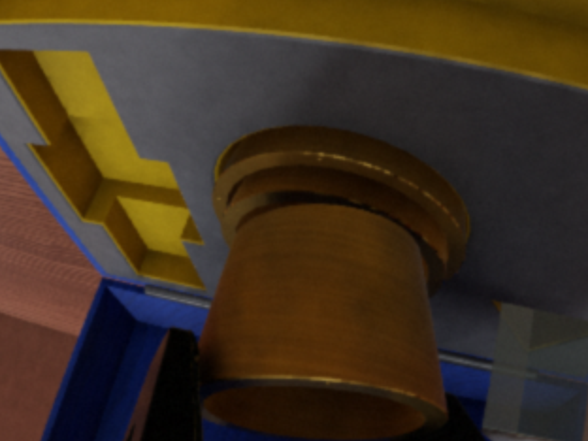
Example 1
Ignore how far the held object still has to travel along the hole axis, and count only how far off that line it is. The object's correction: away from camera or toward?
Away from the camera.
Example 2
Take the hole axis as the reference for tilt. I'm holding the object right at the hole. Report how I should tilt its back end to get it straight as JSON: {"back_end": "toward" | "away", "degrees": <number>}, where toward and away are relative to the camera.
{"back_end": "away", "degrees": 2.6}
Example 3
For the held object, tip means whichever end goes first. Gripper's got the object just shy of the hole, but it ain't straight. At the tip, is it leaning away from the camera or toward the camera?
Away
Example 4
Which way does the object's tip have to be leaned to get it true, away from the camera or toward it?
Toward
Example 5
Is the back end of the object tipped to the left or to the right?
right
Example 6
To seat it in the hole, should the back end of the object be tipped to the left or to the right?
left
